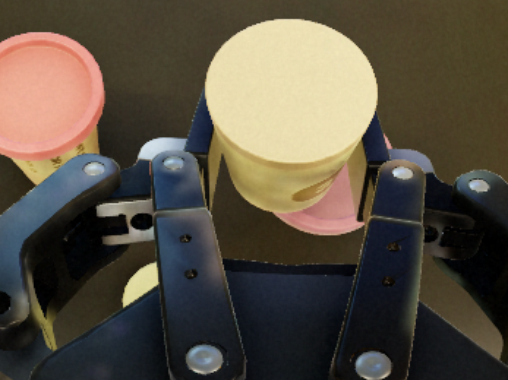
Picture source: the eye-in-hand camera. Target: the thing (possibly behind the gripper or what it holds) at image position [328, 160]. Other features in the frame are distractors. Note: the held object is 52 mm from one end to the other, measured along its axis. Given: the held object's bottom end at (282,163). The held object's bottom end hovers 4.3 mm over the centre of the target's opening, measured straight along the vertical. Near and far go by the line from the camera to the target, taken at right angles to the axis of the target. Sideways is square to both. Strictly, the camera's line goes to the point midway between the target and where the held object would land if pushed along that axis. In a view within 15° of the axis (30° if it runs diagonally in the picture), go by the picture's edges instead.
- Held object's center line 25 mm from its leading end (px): (286,131)
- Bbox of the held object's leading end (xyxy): [228, 118, 335, 213]
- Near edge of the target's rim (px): (301,211)
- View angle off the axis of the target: 28.9 degrees
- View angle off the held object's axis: 24.1 degrees
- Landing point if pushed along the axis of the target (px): (280,168)
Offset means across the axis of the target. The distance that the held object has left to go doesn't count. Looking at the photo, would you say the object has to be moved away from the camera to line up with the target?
Yes
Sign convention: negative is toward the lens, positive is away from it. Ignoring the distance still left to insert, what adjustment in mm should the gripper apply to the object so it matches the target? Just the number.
12
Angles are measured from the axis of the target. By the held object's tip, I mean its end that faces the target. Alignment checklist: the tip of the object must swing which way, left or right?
left
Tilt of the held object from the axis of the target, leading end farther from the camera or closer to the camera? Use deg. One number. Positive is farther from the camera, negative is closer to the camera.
+3.7
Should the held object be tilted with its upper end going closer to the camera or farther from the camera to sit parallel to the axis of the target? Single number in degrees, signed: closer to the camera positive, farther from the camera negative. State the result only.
-3.7
